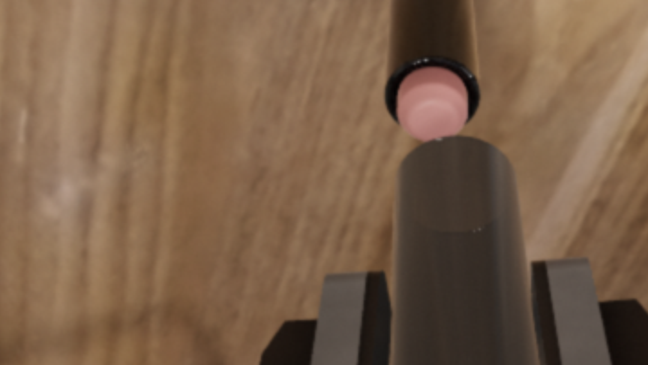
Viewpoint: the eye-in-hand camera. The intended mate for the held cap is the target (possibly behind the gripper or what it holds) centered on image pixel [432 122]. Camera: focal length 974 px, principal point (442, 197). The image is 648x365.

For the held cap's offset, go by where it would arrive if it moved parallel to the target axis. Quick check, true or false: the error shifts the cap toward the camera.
False
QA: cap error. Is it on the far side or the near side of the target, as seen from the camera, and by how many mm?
Far side, 2.1 mm
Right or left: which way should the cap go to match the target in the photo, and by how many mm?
Left, 3.2 mm
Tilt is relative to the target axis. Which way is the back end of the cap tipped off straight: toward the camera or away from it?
The back end is tipped toward the camera.
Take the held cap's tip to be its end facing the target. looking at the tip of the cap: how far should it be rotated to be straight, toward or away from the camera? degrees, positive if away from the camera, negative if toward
-4°
